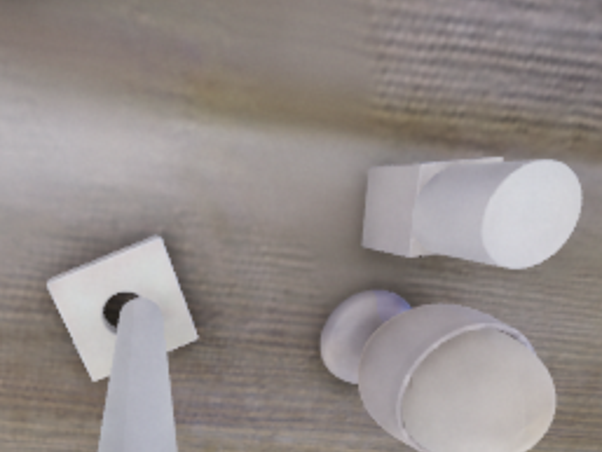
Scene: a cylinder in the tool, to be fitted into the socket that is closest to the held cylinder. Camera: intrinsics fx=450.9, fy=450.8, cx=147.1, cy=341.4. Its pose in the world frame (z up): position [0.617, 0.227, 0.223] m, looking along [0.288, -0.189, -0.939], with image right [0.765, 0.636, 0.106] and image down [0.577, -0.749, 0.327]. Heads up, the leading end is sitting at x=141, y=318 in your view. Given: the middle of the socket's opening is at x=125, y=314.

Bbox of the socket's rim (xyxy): [103, 291, 147, 335]
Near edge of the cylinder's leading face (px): x=135, y=298
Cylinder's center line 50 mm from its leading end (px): x=136, y=389
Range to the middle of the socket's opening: 17.2 cm
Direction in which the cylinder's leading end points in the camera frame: [0.01, -0.39, 0.92]
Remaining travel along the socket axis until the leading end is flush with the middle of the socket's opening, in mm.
Hard to tell from this far: about 14 to 32 mm. A closer look would settle it.
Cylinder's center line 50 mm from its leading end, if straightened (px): x=160, y=376
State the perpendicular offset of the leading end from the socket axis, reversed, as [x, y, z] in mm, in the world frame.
[-1.3, -5.3, 0.0]
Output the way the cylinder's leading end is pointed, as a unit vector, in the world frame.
[0.04, 0.13, -0.99]
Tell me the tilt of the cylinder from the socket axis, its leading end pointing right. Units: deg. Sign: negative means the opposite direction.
7
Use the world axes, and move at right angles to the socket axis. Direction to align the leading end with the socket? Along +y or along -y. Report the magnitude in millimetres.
-y, 5.3 mm
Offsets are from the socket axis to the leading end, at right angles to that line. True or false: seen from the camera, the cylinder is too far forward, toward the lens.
True
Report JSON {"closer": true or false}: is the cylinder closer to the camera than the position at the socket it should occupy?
{"closer": true}
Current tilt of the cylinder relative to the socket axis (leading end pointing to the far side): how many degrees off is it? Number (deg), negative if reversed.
-2
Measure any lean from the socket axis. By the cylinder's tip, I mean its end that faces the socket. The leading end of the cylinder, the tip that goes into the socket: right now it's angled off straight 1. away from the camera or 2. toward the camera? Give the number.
2
